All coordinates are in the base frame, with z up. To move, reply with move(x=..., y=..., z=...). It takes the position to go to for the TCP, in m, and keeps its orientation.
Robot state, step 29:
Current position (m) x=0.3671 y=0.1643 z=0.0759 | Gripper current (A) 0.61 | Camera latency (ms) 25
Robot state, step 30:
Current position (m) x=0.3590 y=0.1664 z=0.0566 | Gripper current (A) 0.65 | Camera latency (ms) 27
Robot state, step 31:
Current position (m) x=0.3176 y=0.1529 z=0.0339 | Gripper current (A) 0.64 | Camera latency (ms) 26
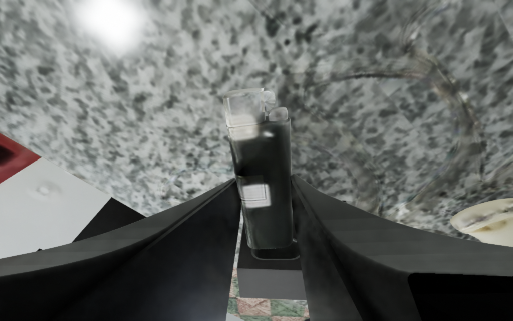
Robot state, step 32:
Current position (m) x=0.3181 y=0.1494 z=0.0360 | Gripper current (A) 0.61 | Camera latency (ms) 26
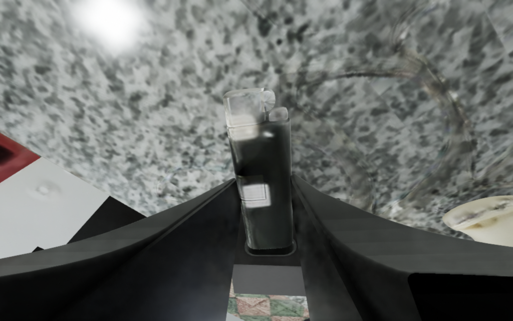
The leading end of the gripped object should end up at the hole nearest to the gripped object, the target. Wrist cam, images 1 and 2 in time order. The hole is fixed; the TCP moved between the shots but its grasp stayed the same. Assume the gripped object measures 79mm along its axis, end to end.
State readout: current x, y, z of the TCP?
x=0.3181 y=0.1494 z=0.0360
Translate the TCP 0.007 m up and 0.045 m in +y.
move(x=0.3181, y=0.1944, z=0.0430)
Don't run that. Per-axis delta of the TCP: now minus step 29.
x=-0.0490 y=-0.0149 z=-0.0399
